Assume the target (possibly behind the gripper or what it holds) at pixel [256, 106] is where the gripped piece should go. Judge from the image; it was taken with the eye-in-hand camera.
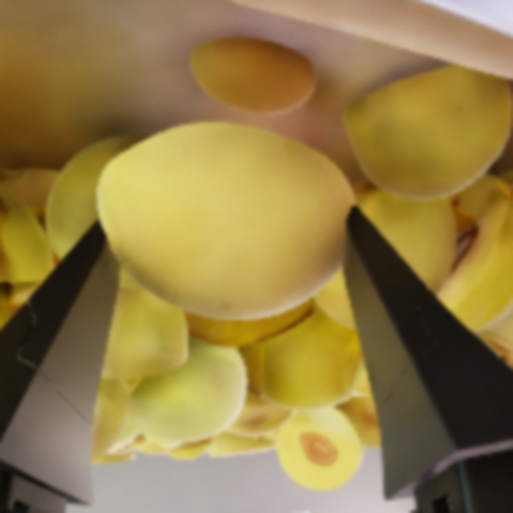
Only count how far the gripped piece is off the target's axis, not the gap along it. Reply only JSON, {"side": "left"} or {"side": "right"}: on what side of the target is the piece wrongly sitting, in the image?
{"side": "left"}

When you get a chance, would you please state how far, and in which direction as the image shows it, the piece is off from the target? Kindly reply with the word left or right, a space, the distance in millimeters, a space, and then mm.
left 9.4 mm

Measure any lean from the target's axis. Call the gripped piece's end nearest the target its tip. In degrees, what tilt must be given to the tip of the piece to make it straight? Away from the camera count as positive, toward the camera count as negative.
-18°

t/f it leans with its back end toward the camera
true

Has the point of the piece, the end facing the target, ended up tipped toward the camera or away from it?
Away from it
